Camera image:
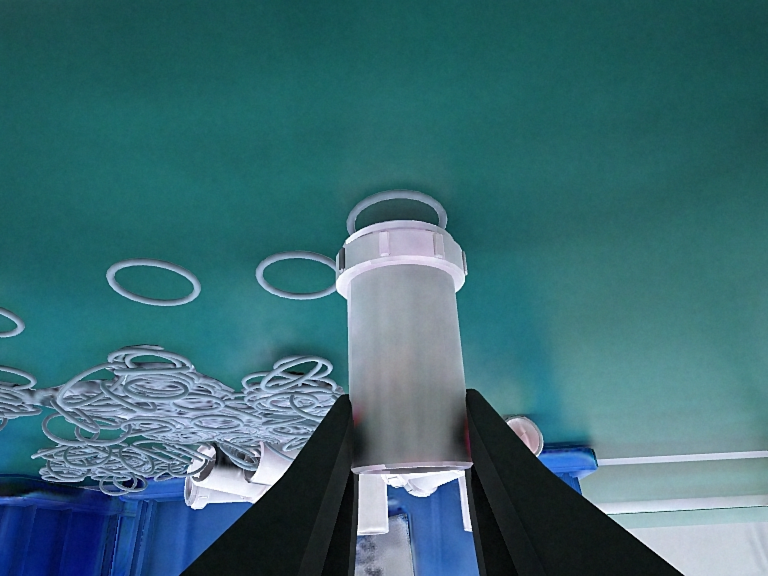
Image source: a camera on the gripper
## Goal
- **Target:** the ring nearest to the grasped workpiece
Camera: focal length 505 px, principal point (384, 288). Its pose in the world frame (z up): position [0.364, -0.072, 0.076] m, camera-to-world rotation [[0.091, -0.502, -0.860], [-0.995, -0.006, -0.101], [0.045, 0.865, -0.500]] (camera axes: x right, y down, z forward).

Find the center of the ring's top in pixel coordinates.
(396, 227)
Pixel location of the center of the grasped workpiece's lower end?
(398, 247)
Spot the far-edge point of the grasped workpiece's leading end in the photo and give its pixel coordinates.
(399, 270)
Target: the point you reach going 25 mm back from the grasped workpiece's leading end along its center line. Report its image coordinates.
(404, 347)
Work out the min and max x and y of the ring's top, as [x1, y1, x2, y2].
[346, 193, 447, 255]
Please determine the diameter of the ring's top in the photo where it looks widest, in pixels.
101
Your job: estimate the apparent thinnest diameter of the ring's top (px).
61
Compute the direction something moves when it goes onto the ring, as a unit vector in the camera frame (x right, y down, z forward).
[-0.05, -0.86, 0.50]
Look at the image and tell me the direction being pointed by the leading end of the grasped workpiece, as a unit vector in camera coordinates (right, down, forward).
[-0.04, -0.92, 0.39]
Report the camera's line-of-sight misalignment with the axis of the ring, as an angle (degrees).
53
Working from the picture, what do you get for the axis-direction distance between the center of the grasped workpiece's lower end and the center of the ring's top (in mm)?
5
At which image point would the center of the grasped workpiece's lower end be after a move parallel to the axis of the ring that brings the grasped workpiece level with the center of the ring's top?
(397, 231)
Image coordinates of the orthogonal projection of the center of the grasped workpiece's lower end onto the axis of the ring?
(398, 243)
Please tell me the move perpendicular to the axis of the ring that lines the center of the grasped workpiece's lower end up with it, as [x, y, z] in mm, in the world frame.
[1.7, 0.2, 0.0]
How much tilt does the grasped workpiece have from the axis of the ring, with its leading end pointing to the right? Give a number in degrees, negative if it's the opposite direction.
0
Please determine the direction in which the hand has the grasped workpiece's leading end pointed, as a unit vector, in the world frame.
[0.12, 0.01, -0.99]
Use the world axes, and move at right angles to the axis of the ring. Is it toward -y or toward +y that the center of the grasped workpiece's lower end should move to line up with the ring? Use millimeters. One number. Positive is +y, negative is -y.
0
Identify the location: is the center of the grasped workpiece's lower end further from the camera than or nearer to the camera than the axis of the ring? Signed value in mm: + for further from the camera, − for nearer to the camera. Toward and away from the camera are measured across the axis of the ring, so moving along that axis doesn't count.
2
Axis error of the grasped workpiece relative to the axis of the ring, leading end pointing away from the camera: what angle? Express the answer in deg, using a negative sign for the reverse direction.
-7
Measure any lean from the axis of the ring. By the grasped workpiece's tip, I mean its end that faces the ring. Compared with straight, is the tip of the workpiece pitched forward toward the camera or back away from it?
The tip is pitched forward toward the camera.
